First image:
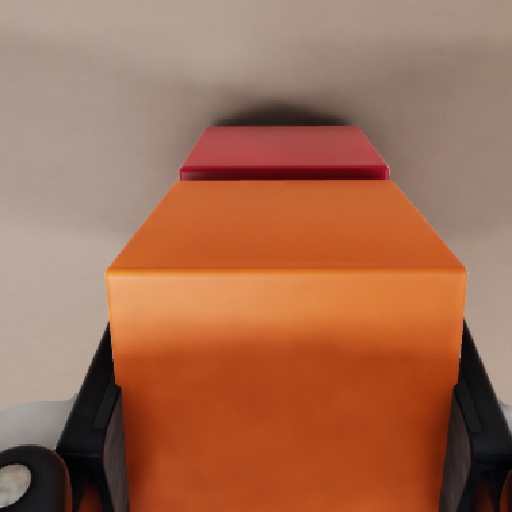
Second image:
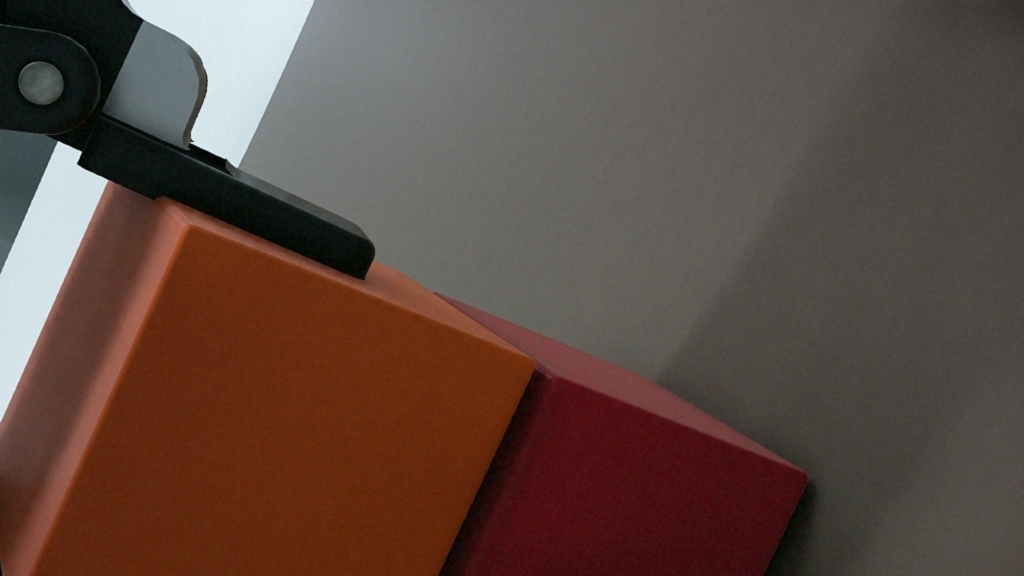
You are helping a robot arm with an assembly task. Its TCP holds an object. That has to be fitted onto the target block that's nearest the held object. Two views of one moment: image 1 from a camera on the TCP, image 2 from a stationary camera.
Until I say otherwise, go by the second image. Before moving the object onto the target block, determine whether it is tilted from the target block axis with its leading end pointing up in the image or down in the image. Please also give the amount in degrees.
0 deg
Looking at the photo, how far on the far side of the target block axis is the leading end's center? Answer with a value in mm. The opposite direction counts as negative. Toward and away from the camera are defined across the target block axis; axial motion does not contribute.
+3
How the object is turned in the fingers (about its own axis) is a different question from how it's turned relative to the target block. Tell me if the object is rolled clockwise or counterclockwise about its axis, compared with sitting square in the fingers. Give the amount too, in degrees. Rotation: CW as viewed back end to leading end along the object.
1 deg counterclockwise
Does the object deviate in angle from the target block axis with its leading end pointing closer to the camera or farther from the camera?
farther
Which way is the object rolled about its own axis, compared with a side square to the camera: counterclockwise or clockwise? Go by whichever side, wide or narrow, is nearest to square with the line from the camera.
clockwise
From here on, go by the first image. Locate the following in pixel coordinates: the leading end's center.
[284, 279]
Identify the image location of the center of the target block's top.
[284, 263]
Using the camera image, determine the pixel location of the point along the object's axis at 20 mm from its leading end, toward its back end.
[285, 322]
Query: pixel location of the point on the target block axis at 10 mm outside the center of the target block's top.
[285, 283]
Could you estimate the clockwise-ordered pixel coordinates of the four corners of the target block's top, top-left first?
[176, 166], [392, 165], [380, 348], [189, 351]
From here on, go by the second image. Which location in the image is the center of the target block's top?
[415, 473]
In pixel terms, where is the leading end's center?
[394, 460]
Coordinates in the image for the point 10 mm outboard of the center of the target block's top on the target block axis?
[356, 455]
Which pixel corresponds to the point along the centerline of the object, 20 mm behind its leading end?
[274, 423]
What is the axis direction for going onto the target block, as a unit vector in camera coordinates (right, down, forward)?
[0.81, 0.34, 0.47]
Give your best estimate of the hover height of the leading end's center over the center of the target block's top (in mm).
3
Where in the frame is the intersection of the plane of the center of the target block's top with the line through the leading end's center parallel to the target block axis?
[409, 465]
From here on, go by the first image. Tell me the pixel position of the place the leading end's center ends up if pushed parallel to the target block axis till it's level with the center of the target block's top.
[284, 274]
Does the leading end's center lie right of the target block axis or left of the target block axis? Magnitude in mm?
0 mm
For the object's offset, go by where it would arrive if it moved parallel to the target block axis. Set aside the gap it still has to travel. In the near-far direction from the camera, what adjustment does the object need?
Move it nearer the camera.
